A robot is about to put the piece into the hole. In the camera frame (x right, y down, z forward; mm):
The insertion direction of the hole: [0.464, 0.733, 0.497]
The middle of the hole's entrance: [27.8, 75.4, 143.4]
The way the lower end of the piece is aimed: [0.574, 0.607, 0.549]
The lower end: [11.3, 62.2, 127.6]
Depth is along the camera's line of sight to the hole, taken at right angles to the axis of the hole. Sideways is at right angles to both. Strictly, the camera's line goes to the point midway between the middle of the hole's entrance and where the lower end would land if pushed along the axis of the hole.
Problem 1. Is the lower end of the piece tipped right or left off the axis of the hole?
right

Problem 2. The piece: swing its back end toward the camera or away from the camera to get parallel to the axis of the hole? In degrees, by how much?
away, 2 deg

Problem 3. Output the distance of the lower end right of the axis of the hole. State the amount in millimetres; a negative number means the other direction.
-8

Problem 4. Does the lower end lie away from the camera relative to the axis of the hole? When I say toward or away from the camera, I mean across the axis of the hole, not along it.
no
